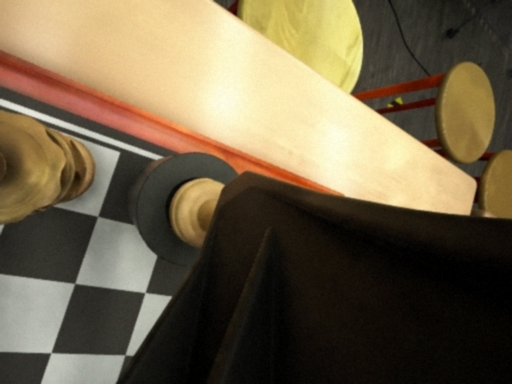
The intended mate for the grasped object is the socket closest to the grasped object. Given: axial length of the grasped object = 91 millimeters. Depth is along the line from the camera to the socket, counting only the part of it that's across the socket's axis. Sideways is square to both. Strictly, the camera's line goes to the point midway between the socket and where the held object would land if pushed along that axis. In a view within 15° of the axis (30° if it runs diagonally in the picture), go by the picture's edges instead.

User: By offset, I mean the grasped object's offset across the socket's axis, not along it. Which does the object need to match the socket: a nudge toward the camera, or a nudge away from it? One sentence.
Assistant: It needs a nudge away from the camera.
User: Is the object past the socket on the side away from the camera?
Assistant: No
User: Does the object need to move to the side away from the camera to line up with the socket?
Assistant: Yes
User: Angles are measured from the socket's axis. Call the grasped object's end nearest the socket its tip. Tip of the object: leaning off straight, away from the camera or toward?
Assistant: Toward
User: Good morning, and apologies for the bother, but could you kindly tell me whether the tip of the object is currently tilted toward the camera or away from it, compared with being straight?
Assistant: Toward
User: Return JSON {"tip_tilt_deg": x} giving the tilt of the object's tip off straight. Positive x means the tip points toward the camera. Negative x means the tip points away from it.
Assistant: {"tip_tilt_deg": 5}
